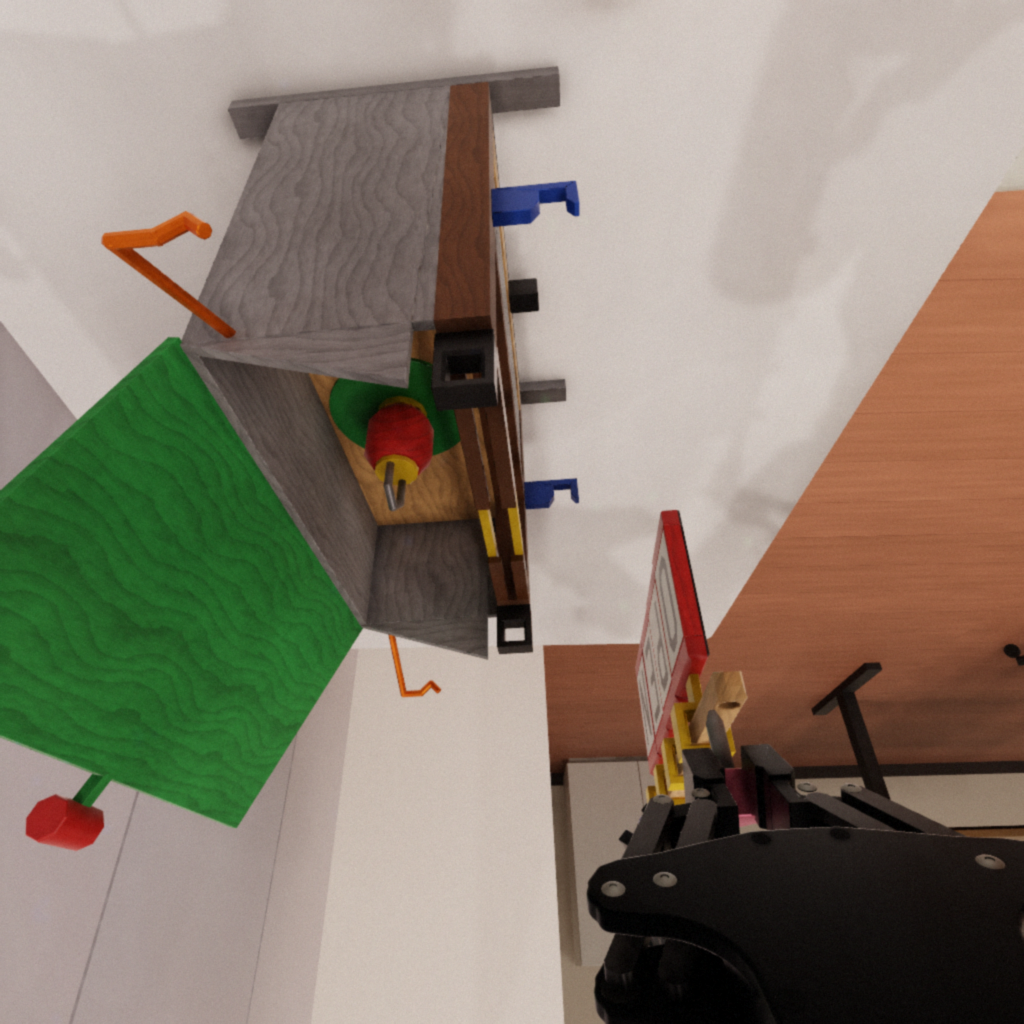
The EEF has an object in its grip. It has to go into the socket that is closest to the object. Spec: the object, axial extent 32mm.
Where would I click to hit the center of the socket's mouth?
(729, 705)
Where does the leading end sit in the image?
(711, 710)
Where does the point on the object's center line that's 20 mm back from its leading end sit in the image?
(727, 777)
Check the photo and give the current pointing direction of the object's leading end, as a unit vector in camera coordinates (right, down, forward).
[-0.04, -0.78, 0.62]
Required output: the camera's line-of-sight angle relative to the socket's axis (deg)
73 degrees
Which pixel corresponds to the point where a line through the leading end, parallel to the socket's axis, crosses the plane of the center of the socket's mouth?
(710, 703)
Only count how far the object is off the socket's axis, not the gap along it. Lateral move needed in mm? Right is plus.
6 mm
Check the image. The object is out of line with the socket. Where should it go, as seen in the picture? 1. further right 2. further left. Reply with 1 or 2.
1
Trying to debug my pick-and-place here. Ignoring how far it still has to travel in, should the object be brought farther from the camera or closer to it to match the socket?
Farther
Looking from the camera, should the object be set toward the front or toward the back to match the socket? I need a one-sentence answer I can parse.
It should be set toward the back.
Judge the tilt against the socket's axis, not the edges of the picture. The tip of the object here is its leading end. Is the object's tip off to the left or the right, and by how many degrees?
The left, 2°
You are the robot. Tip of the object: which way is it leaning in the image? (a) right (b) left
b
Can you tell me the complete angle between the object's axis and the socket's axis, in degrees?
3 degrees
